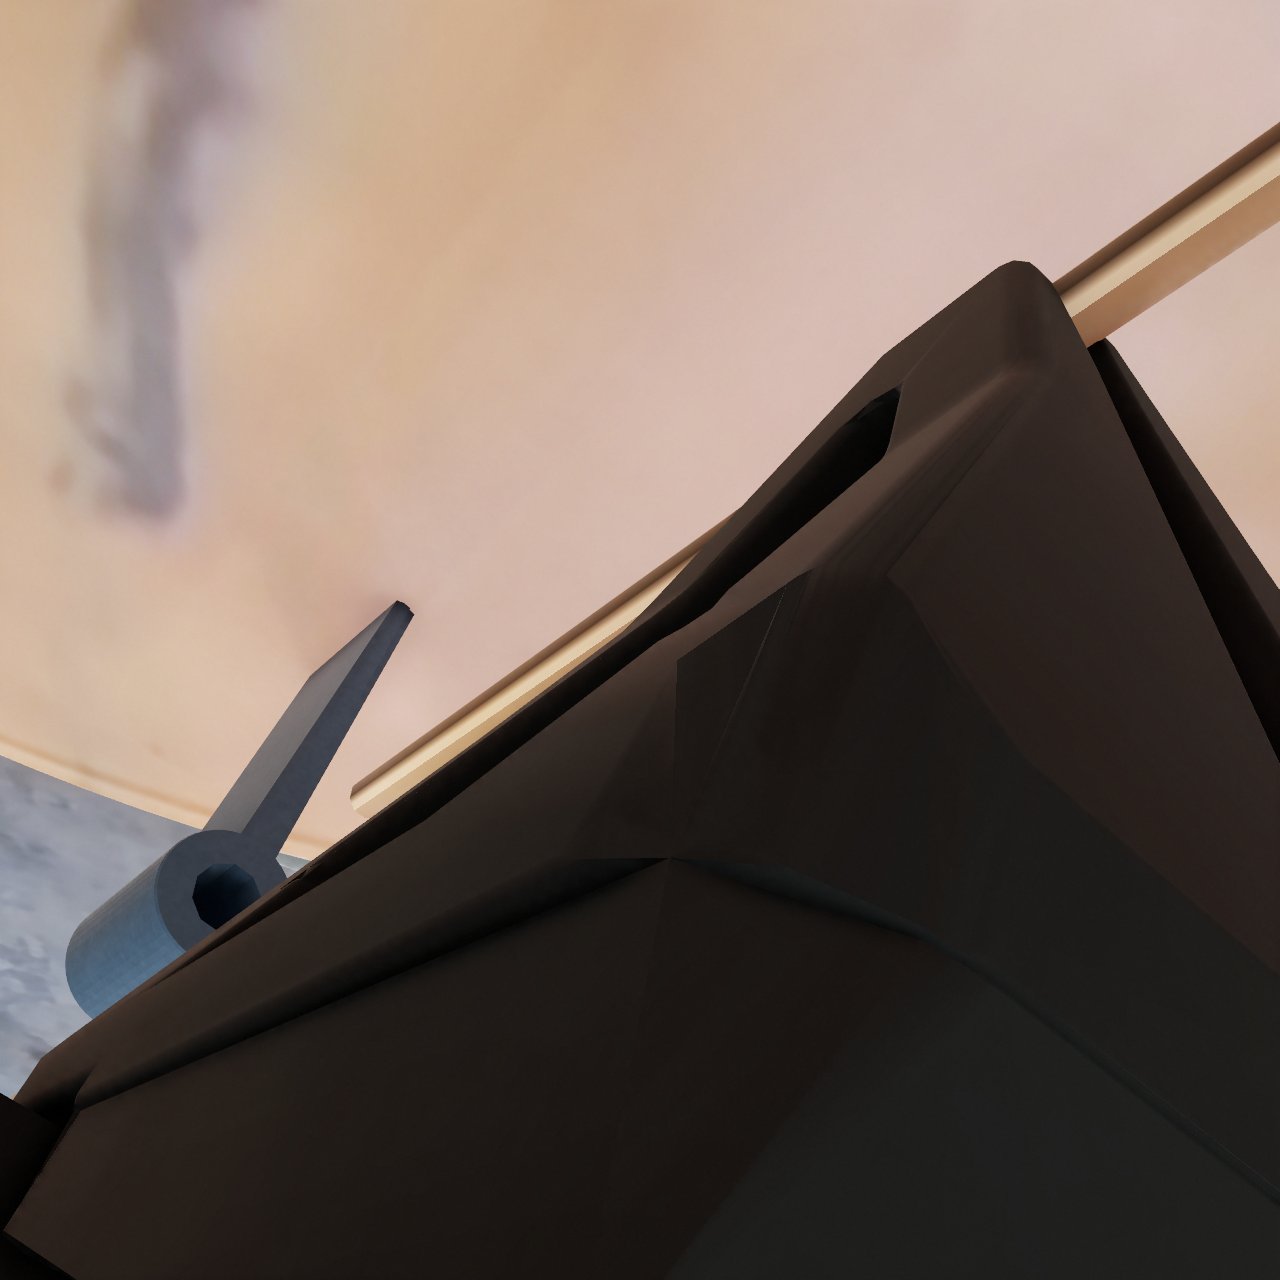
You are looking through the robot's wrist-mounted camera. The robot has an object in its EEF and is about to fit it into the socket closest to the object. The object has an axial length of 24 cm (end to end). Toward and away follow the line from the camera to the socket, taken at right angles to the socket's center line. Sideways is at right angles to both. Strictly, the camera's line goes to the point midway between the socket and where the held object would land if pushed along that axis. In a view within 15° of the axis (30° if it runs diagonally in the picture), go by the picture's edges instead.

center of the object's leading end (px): [366, 800]
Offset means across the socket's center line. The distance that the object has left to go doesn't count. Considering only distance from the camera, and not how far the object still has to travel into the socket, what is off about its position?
It is too far from the camera
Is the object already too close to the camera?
No
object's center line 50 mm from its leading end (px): [552, 672]
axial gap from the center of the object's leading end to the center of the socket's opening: 27 mm
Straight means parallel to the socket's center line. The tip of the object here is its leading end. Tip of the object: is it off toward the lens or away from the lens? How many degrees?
Away from the lens, 11°
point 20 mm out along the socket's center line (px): [296, 847]
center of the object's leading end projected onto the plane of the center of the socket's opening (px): [272, 868]
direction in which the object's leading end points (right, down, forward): [-0.56, 0.37, 0.74]
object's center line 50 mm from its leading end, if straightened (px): [596, 634]
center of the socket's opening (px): [227, 897]
